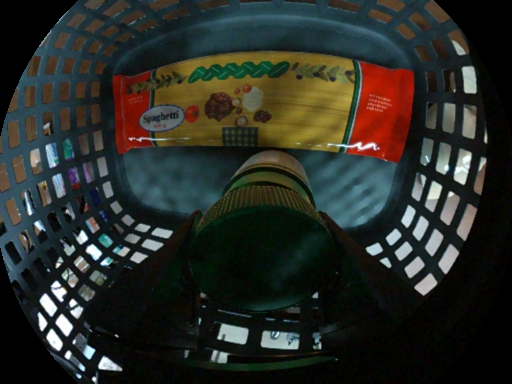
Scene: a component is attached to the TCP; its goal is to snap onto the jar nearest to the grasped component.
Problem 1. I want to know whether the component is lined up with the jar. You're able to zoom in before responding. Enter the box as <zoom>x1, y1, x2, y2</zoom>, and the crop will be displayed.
<zoom>130, 150, 310, 330</zoom>
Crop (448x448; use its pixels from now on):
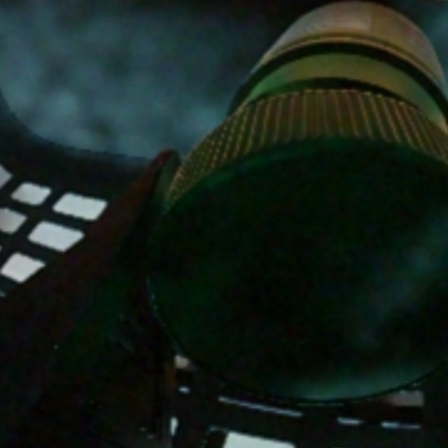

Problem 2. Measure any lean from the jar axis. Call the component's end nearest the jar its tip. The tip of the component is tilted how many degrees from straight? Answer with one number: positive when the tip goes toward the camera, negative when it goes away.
-4°

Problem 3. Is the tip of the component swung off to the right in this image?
No.

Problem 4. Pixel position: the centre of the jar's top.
(333, 198)

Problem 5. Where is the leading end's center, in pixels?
(326, 242)

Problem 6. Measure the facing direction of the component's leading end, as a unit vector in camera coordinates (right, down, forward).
[-0.02, -0.36, 0.93]

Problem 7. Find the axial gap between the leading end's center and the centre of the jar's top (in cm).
1.5 cm

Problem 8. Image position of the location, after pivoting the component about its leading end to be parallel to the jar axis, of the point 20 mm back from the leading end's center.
(311, 314)

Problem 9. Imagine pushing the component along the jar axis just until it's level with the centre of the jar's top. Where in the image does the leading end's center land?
(334, 200)

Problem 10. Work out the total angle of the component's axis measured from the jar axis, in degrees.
10°
